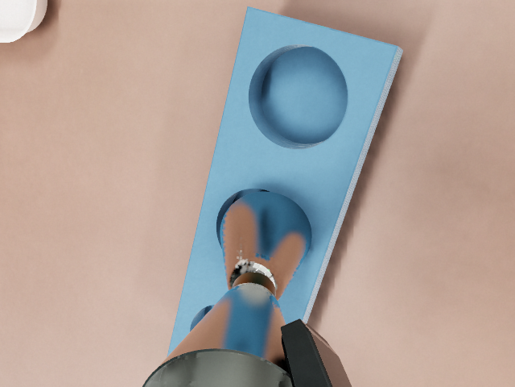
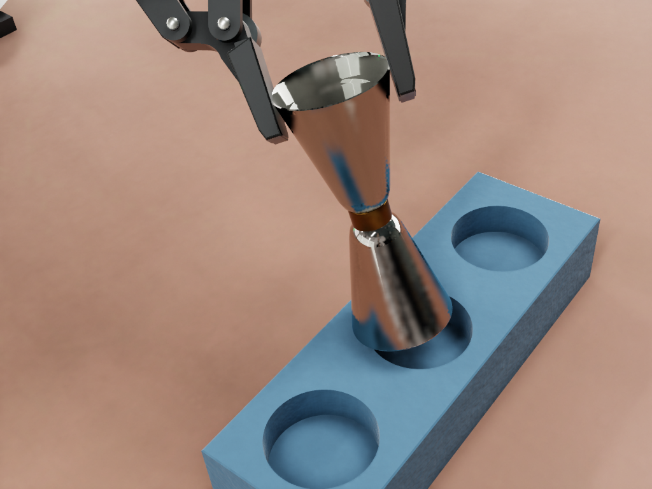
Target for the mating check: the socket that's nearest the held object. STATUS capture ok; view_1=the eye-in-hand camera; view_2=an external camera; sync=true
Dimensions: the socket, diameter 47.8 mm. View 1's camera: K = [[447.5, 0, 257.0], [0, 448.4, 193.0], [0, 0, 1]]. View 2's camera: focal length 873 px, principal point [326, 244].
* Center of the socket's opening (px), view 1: [257, 233]
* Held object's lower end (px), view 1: [265, 234]
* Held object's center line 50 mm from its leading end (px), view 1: [254, 287]
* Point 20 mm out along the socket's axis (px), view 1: [243, 246]
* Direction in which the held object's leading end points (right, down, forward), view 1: [0.10, -0.32, 0.94]
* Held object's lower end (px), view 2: [401, 316]
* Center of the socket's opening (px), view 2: [419, 327]
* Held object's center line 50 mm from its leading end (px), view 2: [373, 225]
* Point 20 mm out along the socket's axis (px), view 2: [418, 296]
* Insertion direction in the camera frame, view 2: [0.08, 0.73, 0.68]
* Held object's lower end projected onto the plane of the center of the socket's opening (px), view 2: [402, 327]
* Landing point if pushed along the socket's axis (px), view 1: [270, 229]
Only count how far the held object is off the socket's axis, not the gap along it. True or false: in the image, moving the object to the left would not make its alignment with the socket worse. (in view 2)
False
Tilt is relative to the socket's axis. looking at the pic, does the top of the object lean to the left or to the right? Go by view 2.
left
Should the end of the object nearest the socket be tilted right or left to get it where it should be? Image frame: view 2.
left
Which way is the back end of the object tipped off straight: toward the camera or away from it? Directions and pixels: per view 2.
The back end is tipped away from the camera.
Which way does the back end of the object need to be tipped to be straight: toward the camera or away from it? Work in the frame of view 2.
The back end needs to be tipped toward the camera.
